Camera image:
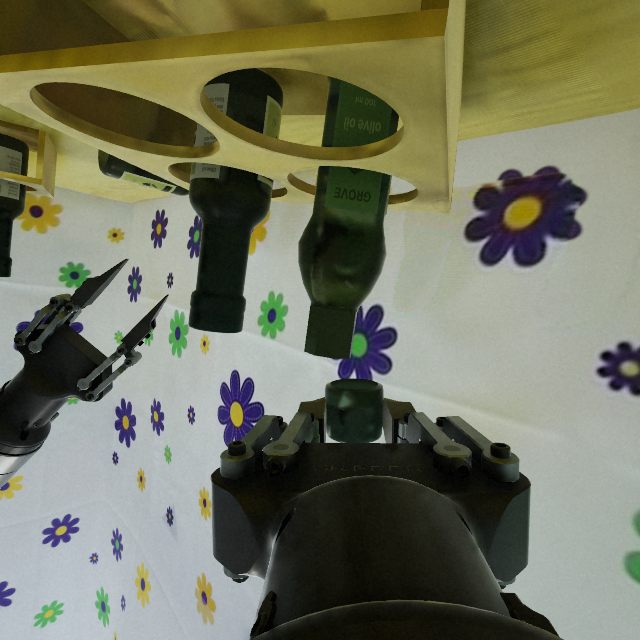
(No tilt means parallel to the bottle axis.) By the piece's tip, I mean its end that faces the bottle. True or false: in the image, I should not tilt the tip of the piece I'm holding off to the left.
True
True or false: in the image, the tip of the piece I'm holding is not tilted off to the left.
False
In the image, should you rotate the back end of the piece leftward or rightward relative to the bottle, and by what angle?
Leftward, 8°
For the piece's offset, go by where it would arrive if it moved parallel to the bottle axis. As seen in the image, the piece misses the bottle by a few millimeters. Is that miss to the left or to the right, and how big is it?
To the right, 16.3 mm
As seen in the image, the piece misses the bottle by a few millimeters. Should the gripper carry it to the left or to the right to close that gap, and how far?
To the left, 16.3 mm
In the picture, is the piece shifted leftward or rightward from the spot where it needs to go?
It's shifted rightward.
